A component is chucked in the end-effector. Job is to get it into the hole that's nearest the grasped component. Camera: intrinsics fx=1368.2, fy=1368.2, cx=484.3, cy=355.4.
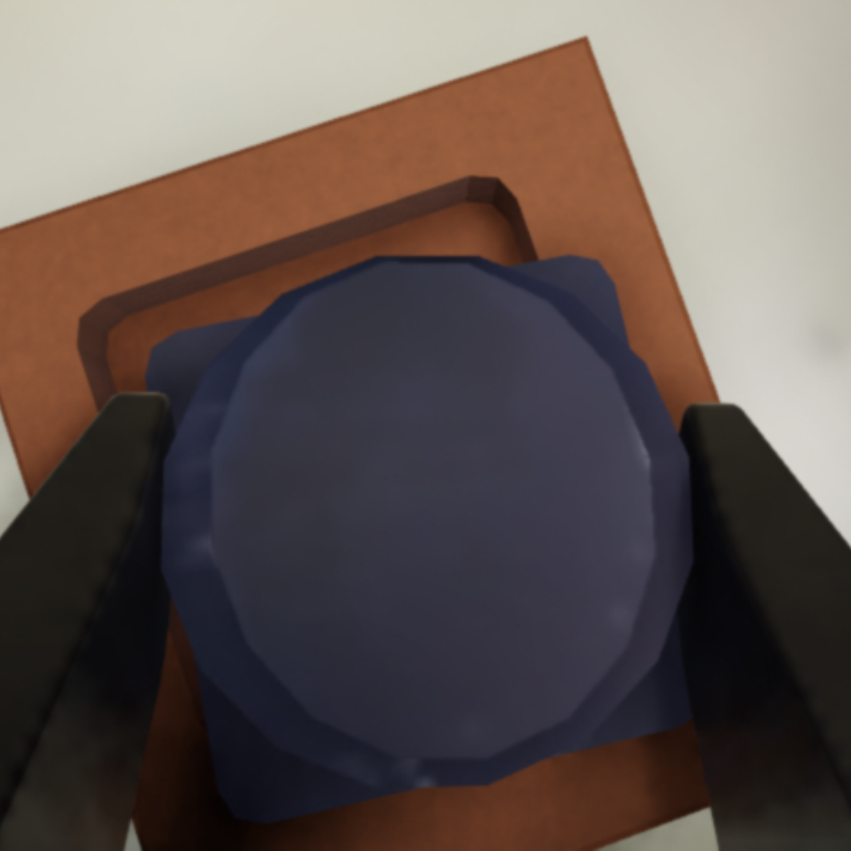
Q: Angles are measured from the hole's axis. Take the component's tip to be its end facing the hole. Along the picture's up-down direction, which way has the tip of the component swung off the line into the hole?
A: Downward
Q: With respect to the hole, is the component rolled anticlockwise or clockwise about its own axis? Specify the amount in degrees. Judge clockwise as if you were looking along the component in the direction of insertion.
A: 7 deg clockwise
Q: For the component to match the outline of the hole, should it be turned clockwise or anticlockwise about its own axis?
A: Anticlockwise
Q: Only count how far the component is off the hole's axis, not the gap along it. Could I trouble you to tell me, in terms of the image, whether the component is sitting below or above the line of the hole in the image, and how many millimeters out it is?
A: Below, 7 mm
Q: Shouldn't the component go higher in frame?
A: Yes
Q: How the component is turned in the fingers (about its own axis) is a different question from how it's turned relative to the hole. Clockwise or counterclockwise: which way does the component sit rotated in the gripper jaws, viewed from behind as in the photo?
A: Counterclockwise
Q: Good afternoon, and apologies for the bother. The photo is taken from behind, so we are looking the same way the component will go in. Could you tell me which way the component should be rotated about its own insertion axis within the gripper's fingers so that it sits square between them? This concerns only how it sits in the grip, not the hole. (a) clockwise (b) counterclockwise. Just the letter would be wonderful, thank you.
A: a
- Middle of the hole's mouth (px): (362, 454)
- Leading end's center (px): (424, 527)
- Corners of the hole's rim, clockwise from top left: (65, 311), (504, 164), (659, 598), (211, 761)
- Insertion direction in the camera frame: [-0.04, 0.10, 0.99]
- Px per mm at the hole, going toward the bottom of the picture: 10.7
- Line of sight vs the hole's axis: 3 deg
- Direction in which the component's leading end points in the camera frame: [-0.07, 0.18, 0.98]
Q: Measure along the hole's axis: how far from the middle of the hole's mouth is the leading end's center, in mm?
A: Can't tell exactly when looking along the axis: probably 3 to 17 mm. A side view would settle it.
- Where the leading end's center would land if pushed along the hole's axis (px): (424, 526)
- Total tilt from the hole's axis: 5 deg
